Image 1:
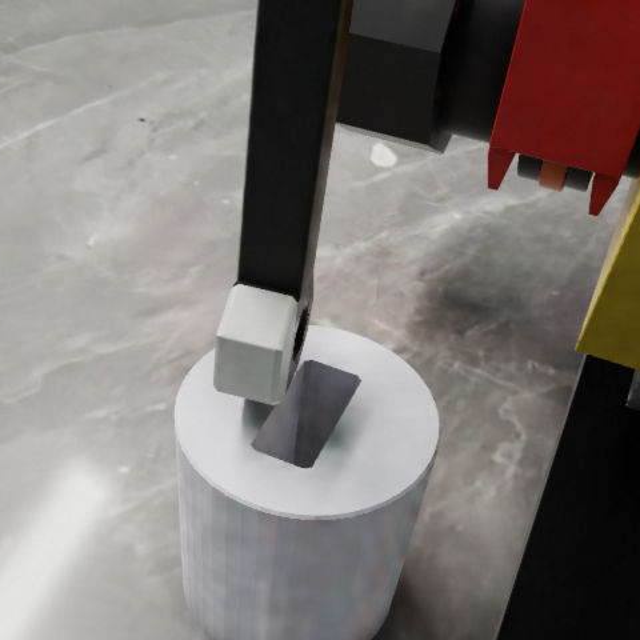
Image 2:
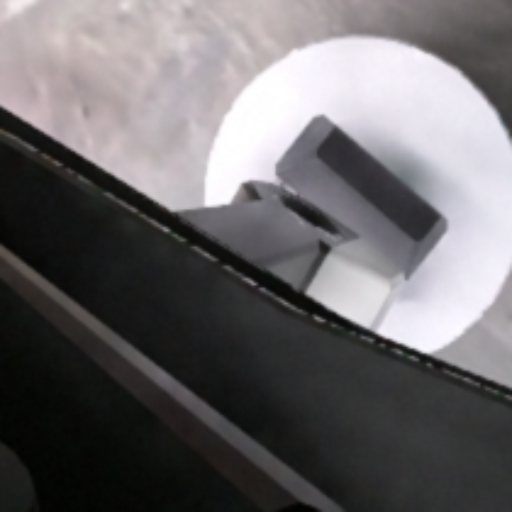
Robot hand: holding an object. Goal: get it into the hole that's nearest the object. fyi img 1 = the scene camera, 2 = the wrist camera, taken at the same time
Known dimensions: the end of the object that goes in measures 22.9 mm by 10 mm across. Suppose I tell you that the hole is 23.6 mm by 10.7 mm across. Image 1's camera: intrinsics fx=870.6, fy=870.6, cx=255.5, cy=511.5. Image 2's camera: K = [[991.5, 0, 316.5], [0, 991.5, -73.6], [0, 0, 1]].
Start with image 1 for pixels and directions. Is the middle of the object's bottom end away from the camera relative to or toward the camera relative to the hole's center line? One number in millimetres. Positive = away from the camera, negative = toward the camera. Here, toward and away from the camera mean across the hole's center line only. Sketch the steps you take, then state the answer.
Leading end at x=261, y=378, hole at x=308, y=411
Gap along the axis ≈ 4.2 mm
Pushed straight in, it lands at x=260, y=397
Its miss has a component of 10.1 px away from the camera
Scale that way ≈ 4.3 px/mm
Offset = 10.1 / 4.3 = 2.3 mm
=> 2.3
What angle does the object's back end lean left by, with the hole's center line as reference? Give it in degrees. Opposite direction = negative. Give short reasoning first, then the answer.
Leading end at x=261, y=378
50 mm back along its center line: x=296, y=53
If it were straight, that would be at x=278, y=69
The difference has a component of 15.7 px right
At about 8.34 px/mm, that's 15.7 / 8.34 = 1.9 mm
Its back end leans asin(1.9 / 50) = 2° that way, so its leading end points left
=> -2
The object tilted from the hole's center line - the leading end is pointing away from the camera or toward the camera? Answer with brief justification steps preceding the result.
If it were straight, the object would be seen about 46° from end-on
It's seen about 52° from end-on
Its back end leans 52 - 46 = 6° away from the camera, so its leading end points toward the camera
=> toward
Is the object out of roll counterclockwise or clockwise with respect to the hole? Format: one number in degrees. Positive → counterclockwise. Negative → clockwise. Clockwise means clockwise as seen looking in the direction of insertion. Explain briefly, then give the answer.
Across its leading end, its midline runs from x=231, y=371 to x=290, y=385
Matched to the hole, that would run from x=233, y=368 to x=289, y=388
So it's rolled about 9° counterclockwise
=> 9
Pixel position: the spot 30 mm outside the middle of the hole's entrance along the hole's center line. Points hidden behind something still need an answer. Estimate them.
x=326, y=259
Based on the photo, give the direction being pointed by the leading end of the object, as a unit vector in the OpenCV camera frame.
[-0.08, 0.68, 0.73]
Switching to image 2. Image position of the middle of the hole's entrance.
x=360, y=196
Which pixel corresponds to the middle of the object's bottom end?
x=320, y=253
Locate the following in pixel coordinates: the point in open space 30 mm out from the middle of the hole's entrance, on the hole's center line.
x=327, y=226
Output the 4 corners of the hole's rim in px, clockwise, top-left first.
x=318, y=110, x=452, y=224, x=402, y=286, x=270, y=170
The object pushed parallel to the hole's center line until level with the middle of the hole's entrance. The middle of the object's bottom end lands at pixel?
x=324, y=248
